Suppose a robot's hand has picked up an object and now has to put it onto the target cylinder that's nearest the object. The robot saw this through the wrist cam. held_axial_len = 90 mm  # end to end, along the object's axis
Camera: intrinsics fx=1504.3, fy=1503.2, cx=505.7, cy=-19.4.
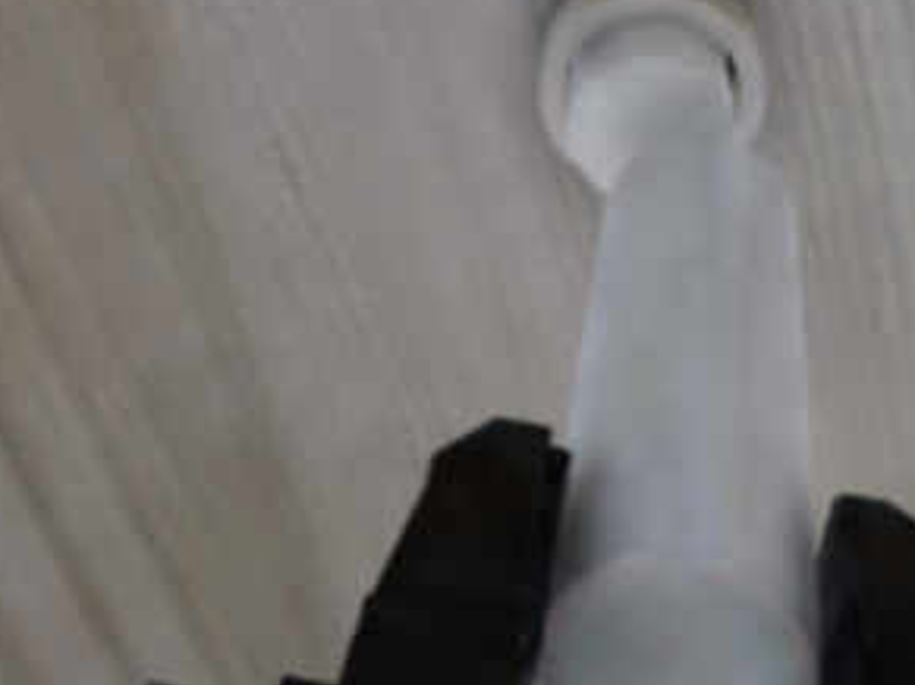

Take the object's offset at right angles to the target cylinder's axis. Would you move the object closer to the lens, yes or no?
Yes
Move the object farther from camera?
No
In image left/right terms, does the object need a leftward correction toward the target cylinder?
Yes
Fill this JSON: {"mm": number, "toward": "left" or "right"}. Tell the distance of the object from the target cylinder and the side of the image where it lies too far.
{"mm": 7, "toward": "right"}
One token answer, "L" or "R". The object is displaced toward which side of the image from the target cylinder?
R
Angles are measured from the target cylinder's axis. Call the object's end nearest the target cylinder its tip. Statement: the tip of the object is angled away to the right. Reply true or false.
true
